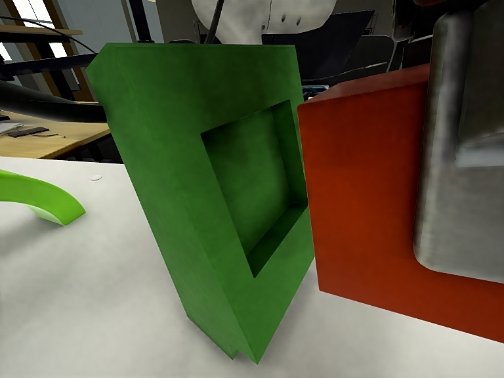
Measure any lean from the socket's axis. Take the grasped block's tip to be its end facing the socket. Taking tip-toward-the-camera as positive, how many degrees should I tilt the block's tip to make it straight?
-8.0 degrees
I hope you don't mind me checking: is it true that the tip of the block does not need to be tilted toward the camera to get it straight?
Yes
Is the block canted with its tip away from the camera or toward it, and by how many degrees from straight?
Tip toward the camera, 8.0°
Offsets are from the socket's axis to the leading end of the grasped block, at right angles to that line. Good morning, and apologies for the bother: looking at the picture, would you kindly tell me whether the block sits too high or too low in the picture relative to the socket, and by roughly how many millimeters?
Too high, by 2 mm
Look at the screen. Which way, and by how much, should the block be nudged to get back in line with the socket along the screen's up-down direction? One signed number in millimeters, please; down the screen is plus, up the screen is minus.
+2 mm
